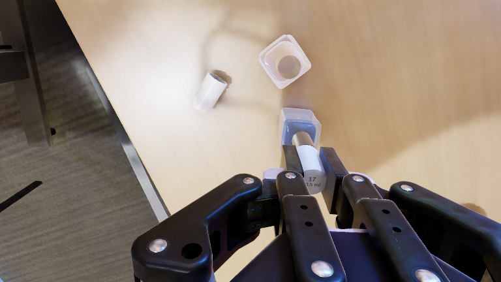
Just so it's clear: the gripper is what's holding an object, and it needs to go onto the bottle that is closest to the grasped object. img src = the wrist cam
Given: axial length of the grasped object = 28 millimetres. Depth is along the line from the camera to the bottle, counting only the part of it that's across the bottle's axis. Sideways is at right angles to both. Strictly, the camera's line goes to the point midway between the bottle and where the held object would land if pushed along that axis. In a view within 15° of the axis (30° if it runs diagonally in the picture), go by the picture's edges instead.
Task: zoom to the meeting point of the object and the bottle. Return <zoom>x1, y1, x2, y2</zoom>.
<zoom>280, 100, 380, 200</zoom>
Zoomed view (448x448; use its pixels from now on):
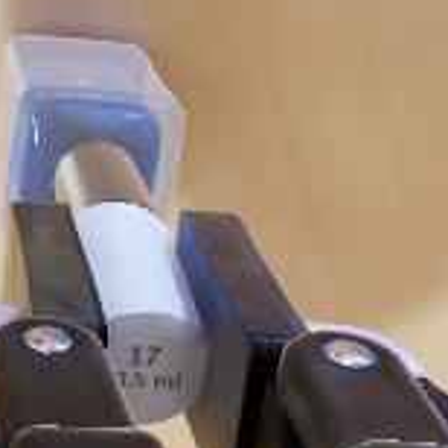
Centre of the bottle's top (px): (120, 242)
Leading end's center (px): (111, 258)
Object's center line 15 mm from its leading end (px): (127, 315)
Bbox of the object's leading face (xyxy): [48, 202, 174, 312]
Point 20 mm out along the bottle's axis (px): (144, 305)
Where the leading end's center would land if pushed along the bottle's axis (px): (107, 248)
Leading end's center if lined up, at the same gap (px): (123, 252)
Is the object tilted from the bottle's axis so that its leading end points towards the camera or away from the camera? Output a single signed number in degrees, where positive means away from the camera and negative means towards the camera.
-4
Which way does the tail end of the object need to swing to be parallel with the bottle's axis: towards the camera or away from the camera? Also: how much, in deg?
4° towards
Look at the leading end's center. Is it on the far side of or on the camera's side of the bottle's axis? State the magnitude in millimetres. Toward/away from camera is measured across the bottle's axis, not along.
0 mm
